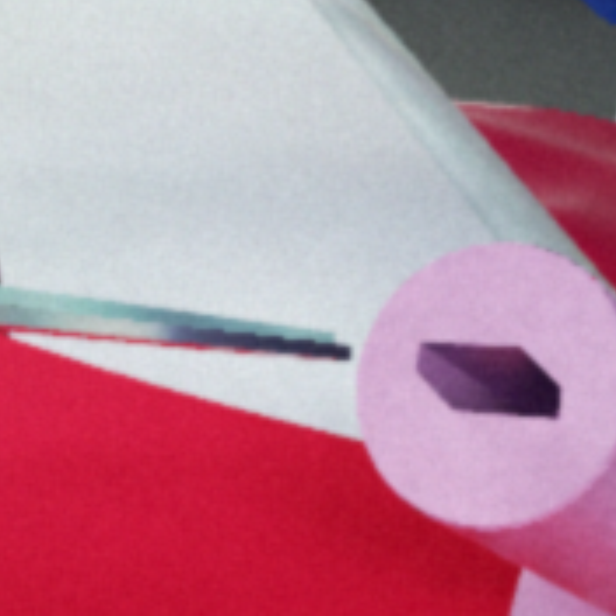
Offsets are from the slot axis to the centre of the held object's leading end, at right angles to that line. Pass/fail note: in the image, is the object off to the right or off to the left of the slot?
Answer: Off to the left
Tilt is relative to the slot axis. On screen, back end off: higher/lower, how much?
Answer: Lower, 11°
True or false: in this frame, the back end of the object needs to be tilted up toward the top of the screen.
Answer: True
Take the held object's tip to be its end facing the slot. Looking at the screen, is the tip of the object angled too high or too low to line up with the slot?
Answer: Too high
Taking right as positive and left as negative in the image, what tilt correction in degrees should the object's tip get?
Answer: -10°
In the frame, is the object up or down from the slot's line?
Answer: It's down from the line in the frame.
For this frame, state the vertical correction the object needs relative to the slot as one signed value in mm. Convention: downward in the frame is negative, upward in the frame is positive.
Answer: +4.3 mm
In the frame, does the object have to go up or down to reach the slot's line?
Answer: It has to go up in the frame.
